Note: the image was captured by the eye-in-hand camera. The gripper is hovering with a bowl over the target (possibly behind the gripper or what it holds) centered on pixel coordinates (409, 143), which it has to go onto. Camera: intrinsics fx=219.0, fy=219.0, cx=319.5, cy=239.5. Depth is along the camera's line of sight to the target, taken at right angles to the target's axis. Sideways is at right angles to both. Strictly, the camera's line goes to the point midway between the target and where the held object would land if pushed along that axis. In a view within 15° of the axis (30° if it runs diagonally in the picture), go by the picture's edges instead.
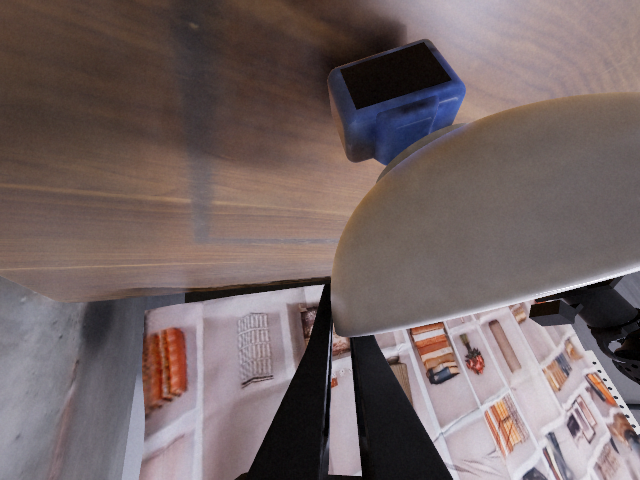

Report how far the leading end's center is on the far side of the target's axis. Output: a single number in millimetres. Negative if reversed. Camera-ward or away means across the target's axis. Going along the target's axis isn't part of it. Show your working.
Leading end at (424, 167), target at (409, 143)
Gap along the axis ≈ 15.1 mm
Pushed straight on, it lands at (413, 147)
Its miss has a component of 5.5 px farther from the camera
Scale that way ≈ 1.11 px/mm
Offset = 5.5 / 1.11 = 5.0 mm
Answer: 5.0
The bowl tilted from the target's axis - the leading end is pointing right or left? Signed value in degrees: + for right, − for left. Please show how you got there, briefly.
Leading end at (424, 167)
50 mm back along its center line: (474, 253)
If it were straight, that would be at (470, 252)
The difference has a component of 3.5 px right
At about 2.6 px/mm, that's 3.5 / 2.6 = 1.3 mm
Its tail end leans asin(1.3 / 50) = 1° that way, so its leading end points left
Answer: -1
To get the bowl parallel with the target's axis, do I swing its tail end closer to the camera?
Yes
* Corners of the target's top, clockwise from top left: (392, 126), (437, 113), (422, 157), (386, 167)
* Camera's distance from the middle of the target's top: 14.0 cm
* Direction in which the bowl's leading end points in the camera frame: [-0.30, -0.89, 0.33]
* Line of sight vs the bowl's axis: 65°
